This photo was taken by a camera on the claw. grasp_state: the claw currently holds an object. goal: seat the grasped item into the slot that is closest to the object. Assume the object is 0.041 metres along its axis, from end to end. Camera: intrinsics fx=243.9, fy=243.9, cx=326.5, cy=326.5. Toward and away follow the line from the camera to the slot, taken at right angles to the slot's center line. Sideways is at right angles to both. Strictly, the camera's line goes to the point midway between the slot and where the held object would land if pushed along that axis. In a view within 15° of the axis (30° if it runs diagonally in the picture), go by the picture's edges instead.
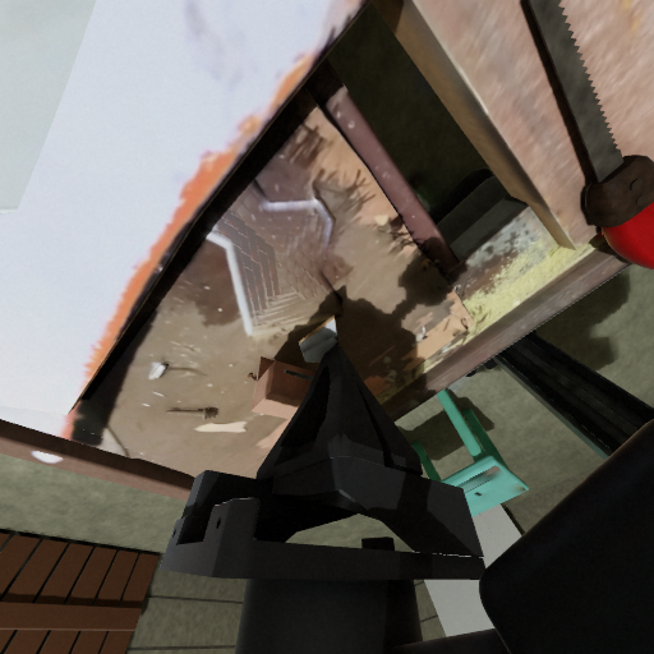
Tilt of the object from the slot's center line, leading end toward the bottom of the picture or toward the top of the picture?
down
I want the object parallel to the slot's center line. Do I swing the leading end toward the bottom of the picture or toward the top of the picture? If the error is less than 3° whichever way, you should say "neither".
up
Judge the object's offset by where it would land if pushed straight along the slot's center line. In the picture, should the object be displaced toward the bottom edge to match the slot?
Yes
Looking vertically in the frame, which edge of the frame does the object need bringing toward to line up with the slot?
The bottom edge
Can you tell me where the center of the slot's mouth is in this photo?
(302, 376)
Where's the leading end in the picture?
(309, 362)
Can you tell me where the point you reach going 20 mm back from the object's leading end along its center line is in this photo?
(320, 341)
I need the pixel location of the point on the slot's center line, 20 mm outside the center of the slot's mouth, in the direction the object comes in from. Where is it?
(315, 364)
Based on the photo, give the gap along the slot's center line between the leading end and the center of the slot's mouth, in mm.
18.5
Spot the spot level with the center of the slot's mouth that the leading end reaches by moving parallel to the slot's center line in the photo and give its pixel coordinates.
(297, 373)
